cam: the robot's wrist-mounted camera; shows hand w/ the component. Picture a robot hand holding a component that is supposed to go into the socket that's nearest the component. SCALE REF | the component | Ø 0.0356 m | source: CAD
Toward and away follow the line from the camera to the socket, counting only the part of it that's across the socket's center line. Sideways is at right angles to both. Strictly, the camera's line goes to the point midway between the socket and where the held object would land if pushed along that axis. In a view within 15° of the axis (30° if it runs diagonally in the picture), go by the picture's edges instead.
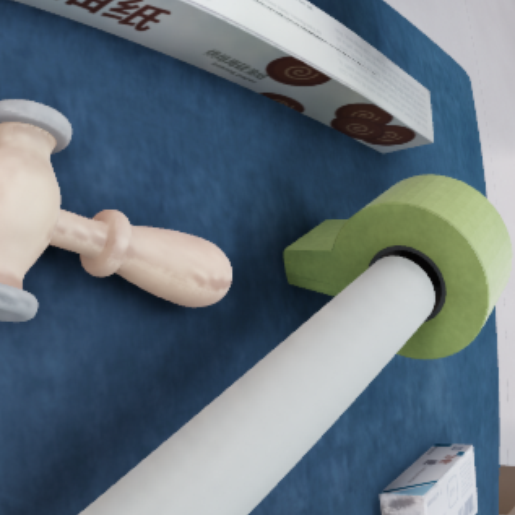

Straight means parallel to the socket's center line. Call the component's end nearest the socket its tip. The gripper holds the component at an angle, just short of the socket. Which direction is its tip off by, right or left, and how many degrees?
Right, 2 degrees
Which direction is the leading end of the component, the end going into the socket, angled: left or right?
right
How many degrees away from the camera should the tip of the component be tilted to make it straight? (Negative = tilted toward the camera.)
3°
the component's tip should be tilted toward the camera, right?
no
